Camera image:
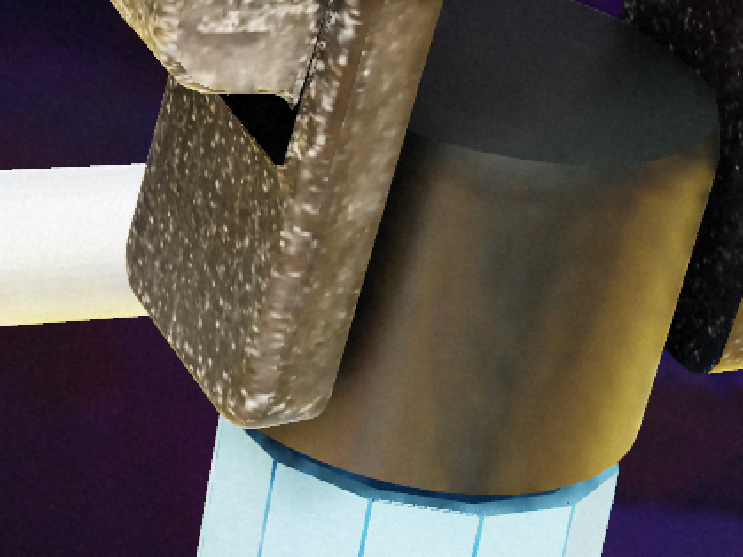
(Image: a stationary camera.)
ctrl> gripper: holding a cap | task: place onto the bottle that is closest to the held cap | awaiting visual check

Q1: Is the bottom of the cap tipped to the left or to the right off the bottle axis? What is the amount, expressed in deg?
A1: left, 2°
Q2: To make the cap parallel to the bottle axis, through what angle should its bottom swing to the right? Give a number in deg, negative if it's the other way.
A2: 2
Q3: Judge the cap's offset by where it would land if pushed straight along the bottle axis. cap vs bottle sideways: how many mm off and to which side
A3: 2 mm, left
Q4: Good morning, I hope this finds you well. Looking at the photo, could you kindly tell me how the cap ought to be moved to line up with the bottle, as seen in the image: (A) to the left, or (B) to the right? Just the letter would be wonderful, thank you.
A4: B
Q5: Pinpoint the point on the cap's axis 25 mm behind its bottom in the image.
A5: (475, 79)
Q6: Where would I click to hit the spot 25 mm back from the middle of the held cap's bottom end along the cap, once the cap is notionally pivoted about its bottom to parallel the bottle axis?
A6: (462, 68)
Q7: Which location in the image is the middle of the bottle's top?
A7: (419, 416)
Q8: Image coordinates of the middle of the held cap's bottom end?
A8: (408, 365)
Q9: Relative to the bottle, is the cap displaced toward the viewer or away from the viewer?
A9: Away from the viewer
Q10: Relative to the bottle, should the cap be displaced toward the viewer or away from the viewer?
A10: Toward the viewer
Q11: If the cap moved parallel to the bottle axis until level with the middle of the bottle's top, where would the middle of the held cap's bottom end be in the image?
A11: (400, 407)
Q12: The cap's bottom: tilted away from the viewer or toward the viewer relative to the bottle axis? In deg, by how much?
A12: away, 4°
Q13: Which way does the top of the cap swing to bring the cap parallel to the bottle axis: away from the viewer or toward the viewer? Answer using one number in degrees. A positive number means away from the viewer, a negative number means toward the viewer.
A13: 4
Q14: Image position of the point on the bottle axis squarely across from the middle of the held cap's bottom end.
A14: (427, 373)
